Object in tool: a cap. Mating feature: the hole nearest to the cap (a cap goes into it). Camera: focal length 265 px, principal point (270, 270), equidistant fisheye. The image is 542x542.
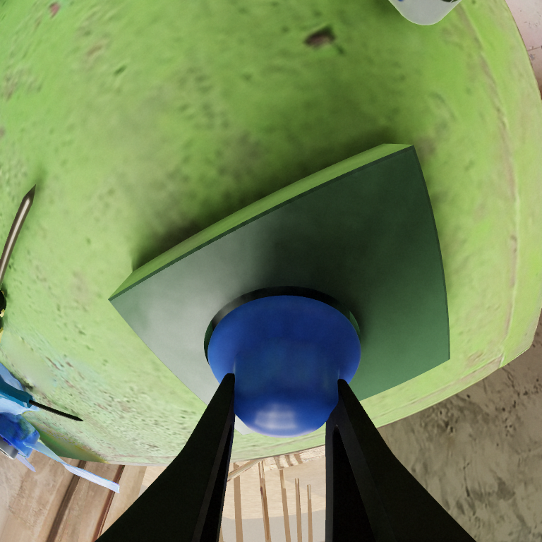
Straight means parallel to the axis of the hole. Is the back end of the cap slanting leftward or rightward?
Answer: It slants leftward.

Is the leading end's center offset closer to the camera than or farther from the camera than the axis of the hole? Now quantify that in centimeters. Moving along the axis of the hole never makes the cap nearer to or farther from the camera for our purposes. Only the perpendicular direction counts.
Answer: Closer, 0.02 cm

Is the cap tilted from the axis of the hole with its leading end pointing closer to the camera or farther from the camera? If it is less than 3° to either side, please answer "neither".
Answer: neither

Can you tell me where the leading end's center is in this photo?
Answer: (284, 359)

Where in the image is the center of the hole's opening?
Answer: (283, 354)

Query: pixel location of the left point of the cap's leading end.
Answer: (210, 359)

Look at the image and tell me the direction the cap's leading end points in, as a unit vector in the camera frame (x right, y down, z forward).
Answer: [0.04, -0.45, 0.89]

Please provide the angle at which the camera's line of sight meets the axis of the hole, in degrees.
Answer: 45°

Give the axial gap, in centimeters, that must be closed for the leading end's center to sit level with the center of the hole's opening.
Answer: 0.27 cm

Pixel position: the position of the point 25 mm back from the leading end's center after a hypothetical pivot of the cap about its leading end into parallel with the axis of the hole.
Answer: (288, 416)

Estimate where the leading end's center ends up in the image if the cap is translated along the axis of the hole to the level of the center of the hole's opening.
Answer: (284, 354)
